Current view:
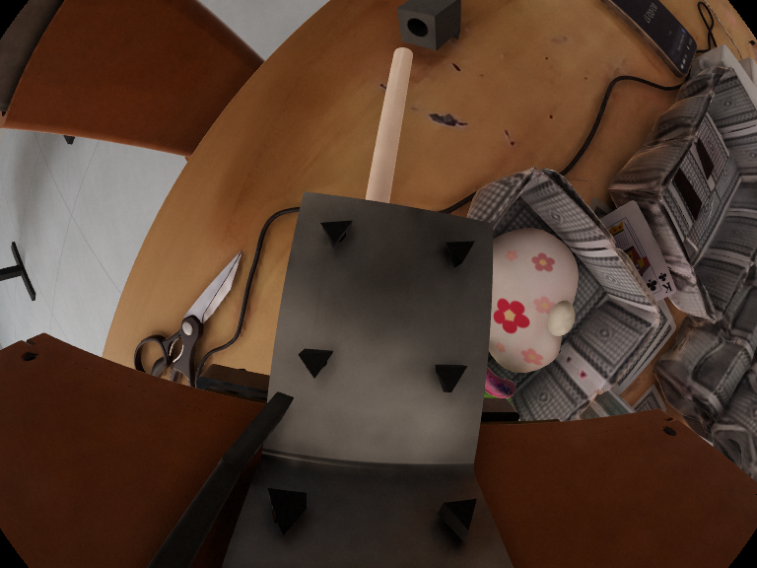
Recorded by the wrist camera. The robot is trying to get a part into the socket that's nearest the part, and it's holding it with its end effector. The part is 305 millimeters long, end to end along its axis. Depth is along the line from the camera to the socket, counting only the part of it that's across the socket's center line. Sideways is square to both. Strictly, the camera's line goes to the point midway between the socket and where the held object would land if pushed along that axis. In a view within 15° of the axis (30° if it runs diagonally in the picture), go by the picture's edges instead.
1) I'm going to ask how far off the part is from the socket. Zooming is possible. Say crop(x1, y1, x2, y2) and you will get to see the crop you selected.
crop(330, 0, 470, 140)
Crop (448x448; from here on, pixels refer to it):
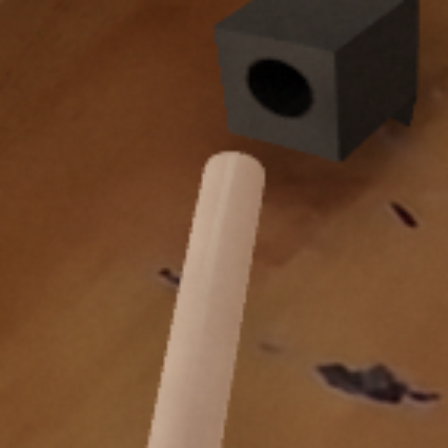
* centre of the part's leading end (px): [234, 171]
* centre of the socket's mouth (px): [279, 88]
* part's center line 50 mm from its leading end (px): [205, 382]
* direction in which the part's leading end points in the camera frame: [0.13, -0.99, 0.07]
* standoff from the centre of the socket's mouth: 29.4 mm
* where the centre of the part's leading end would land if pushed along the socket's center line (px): [314, 103]
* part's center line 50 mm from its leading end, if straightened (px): [65, 334]
